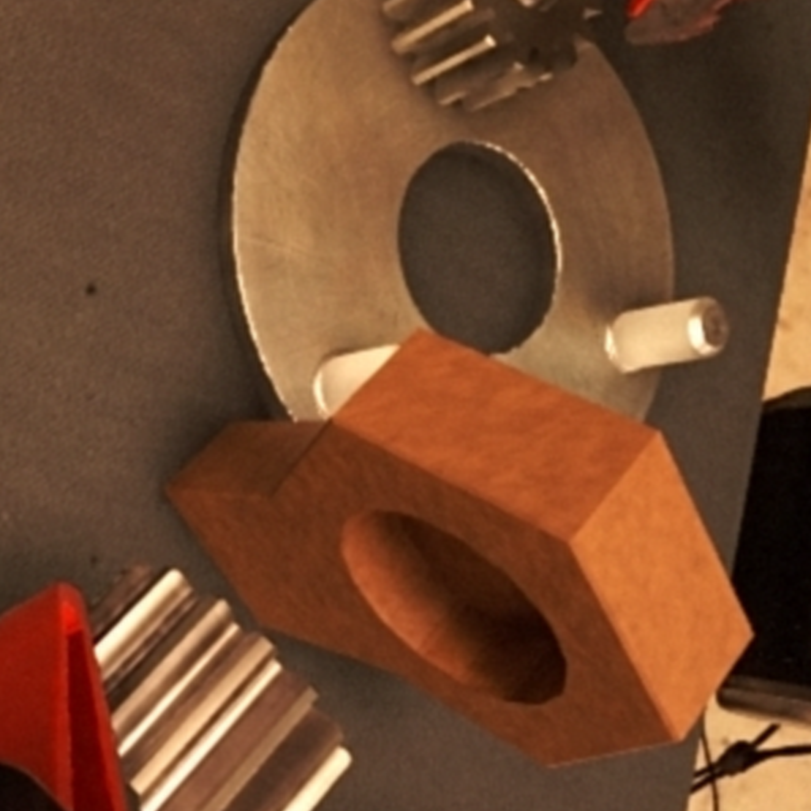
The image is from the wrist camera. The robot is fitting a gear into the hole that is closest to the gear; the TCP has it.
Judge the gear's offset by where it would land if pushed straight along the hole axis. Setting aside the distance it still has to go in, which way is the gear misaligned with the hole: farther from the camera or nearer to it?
Nearer

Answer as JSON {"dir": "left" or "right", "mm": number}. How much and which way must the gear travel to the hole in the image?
{"dir": "right", "mm": 18.6}

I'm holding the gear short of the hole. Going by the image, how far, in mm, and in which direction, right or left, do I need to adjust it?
18.6 mm, right
